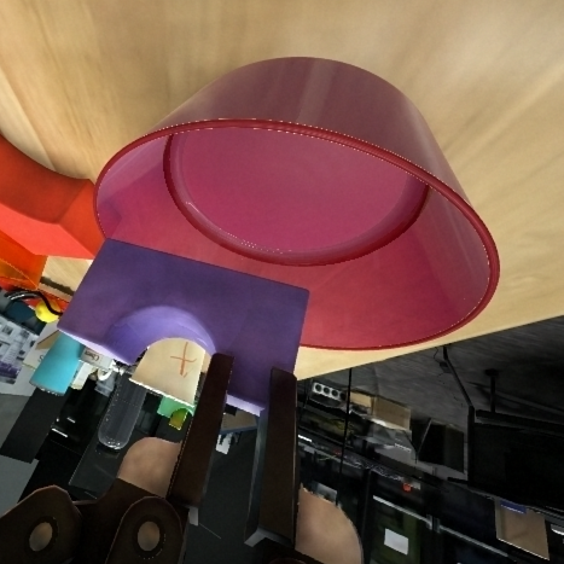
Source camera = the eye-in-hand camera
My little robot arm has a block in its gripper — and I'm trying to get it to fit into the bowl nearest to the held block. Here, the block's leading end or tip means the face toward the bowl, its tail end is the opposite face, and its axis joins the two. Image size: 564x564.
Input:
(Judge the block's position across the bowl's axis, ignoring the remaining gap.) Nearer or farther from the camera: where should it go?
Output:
nearer

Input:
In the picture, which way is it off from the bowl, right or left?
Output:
left
